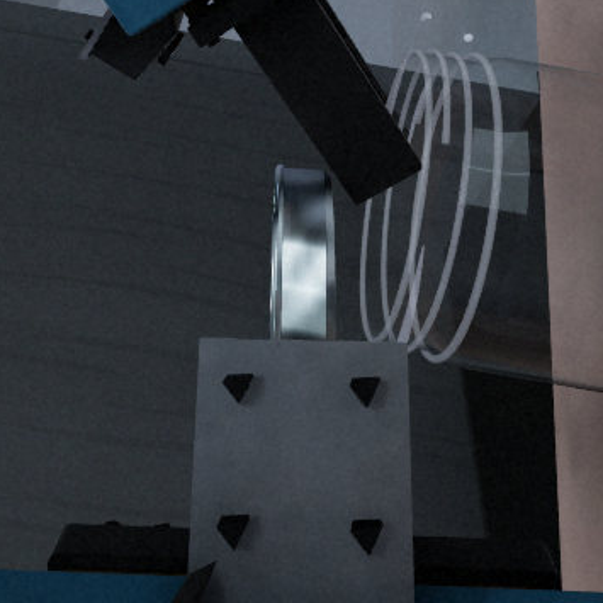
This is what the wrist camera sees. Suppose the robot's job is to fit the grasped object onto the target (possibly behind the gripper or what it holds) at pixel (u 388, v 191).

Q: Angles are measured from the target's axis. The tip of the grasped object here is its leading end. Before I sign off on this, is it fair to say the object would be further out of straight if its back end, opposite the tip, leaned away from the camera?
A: Yes
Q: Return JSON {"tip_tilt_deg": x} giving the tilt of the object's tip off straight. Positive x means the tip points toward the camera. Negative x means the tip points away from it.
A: {"tip_tilt_deg": 3.6}
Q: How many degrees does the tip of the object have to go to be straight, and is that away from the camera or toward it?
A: 3.6°, away from the camera
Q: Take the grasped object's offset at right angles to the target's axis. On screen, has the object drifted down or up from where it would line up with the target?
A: Down
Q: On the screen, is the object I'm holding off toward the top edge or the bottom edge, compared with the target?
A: bottom
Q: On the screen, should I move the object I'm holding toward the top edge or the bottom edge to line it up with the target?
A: top
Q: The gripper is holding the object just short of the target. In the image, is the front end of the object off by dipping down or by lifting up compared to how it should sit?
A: up
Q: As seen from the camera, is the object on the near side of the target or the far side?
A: far
